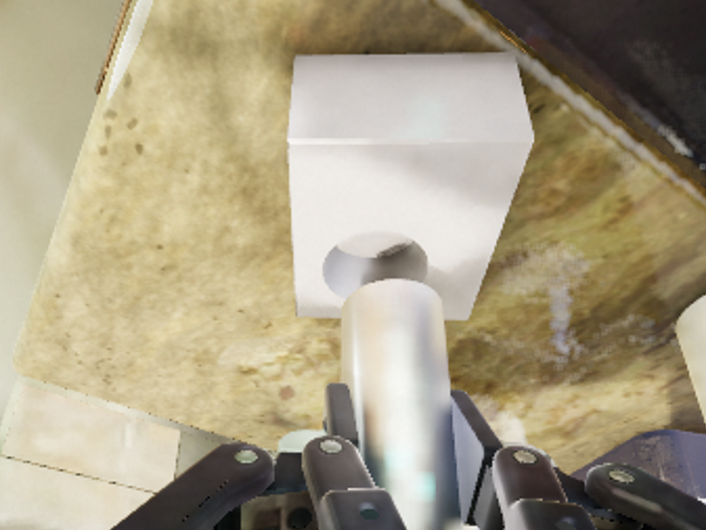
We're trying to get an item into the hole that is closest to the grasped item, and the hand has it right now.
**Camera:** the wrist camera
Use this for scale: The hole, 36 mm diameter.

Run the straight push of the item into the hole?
No. Tilt the item's rear end 3.7° nearer to the camera, pivoting on its leading end. Move the item 5 mm to the left and 5 mm further from the camera. Then slide it straight in.
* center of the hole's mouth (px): (374, 270)
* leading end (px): (391, 309)
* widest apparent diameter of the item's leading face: 102 px
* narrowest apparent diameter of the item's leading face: 58 px
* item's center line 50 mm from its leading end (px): (397, 459)
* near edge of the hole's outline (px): (372, 231)
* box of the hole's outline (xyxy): [322, 230, 428, 304]
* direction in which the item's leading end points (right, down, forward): [0.05, -0.90, 0.44]
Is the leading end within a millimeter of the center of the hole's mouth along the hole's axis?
no
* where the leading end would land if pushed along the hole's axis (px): (388, 259)
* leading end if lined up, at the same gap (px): (375, 319)
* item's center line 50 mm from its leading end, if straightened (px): (397, 454)
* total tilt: 3.7°
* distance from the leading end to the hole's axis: 7 mm
